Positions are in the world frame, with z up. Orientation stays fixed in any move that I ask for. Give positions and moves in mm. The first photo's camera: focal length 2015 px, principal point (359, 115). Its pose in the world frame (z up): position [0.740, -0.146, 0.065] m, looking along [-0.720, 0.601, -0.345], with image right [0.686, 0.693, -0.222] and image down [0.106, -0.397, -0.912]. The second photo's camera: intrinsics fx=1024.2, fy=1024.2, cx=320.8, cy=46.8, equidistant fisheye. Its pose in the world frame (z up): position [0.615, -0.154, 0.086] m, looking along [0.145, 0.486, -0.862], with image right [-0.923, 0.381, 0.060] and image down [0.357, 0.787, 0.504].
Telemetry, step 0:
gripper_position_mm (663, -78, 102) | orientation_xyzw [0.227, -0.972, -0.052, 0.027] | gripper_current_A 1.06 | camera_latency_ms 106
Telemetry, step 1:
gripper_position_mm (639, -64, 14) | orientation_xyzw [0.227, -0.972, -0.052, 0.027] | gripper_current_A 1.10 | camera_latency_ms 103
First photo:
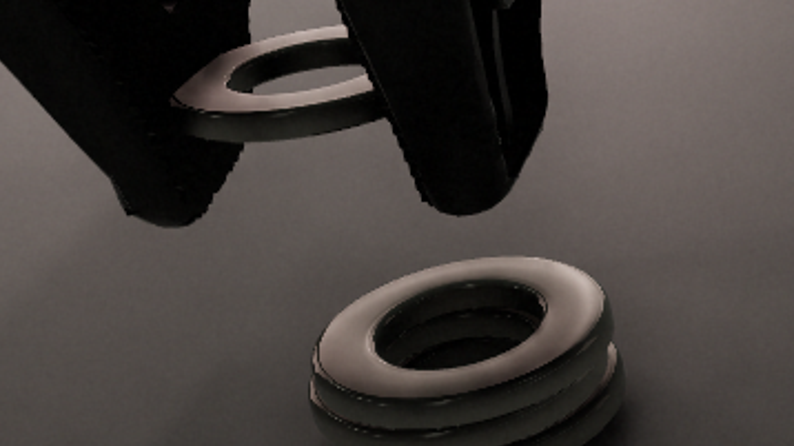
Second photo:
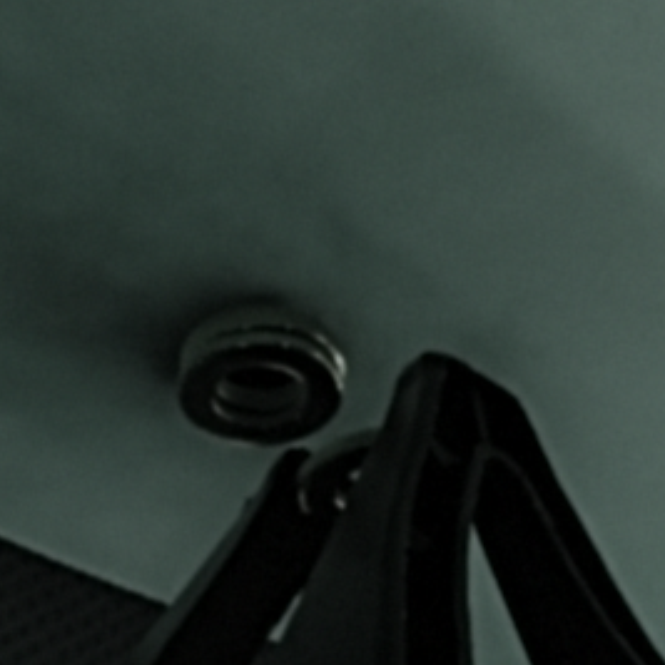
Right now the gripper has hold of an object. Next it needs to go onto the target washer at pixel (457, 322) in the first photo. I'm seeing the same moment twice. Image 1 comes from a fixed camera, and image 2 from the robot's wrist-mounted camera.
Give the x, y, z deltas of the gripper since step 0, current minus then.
(-24, 14, -88)
